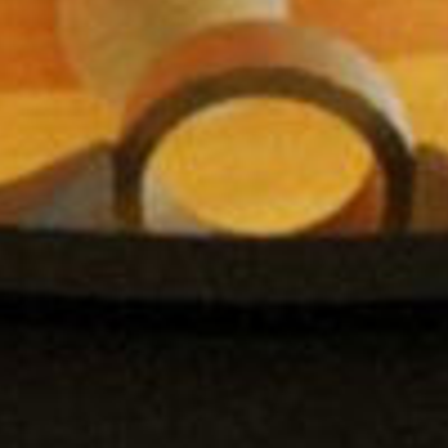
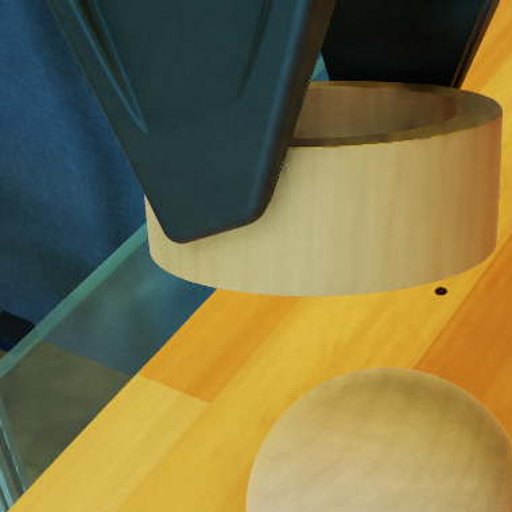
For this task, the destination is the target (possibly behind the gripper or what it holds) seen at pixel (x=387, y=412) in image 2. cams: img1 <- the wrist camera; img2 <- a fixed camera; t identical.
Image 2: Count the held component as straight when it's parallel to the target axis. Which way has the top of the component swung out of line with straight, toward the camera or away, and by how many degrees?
Away from the camera, 22°
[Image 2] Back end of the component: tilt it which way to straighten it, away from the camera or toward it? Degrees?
Toward the camera, 22°
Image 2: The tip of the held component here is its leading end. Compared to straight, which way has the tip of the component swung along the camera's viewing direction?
Toward the camera
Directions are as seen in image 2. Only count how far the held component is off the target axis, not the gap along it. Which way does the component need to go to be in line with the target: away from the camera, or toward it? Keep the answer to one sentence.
It needs to go toward the camera.
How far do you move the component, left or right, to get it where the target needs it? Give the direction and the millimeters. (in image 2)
8 mm right
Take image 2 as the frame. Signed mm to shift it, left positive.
-8 mm
